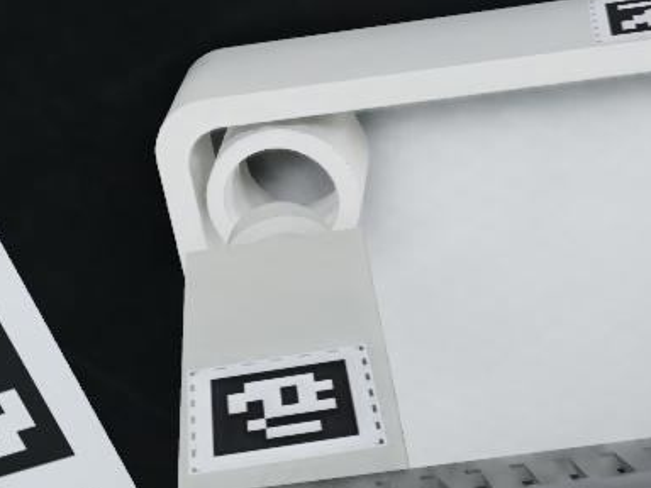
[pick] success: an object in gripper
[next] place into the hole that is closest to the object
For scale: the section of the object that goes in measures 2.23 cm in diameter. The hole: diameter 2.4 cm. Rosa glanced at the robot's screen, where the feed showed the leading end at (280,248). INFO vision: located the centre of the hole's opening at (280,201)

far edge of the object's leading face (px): (268,294)
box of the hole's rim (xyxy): [223, 148, 338, 252]
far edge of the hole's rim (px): (267,250)
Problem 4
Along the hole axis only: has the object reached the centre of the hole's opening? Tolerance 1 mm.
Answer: no
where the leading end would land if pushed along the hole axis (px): (300,167)
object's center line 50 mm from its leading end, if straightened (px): (242,392)
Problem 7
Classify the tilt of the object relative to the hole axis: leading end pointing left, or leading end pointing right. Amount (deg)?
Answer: left, 9°
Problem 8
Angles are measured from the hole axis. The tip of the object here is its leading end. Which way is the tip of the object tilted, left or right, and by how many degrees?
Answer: Left, 9 degrees
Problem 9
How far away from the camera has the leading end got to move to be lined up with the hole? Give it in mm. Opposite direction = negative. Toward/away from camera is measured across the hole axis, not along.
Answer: 8.7
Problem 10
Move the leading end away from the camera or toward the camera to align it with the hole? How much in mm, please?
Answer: away, 8.7 mm
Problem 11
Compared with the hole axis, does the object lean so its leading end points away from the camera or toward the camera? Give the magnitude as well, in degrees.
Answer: away, 3°
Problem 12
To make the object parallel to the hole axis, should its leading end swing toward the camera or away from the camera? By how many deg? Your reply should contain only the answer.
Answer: toward, 3°
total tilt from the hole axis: 9°
